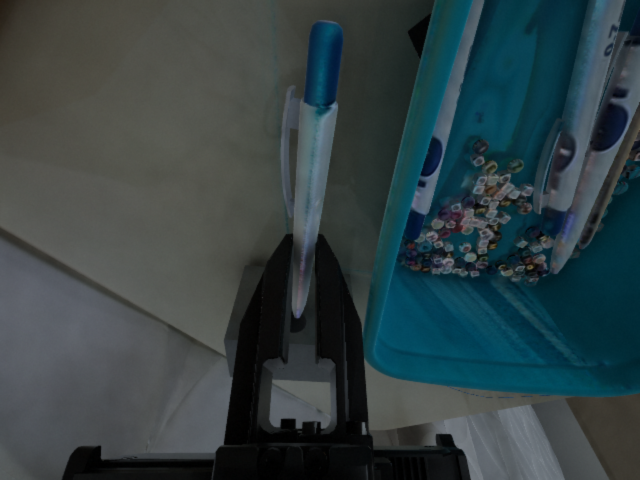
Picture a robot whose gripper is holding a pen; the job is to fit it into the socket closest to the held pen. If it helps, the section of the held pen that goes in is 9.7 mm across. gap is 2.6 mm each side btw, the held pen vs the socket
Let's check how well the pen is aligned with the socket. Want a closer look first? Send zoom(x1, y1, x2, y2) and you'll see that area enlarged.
zoom(250, 250, 350, 350)
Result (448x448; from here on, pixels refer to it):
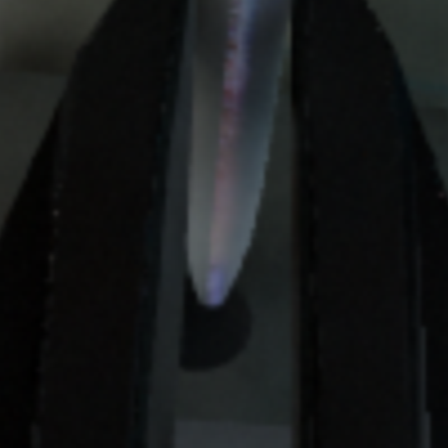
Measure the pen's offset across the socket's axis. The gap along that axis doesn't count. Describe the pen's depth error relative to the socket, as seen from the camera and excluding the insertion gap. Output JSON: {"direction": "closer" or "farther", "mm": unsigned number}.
{"direction": "farther", "mm": 2.7}
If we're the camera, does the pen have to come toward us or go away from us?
toward us
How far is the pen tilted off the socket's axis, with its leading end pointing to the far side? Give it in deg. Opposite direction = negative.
+5.9
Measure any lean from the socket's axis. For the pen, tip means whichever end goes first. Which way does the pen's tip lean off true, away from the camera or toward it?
Away
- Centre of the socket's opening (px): (197, 321)
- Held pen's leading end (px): (211, 295)
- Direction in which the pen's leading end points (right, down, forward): [-0.11, 0.70, 0.71]
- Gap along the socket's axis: 2.2 mm
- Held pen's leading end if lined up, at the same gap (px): (198, 311)
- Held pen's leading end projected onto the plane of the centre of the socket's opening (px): (210, 305)
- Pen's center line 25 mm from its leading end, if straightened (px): (226, 174)
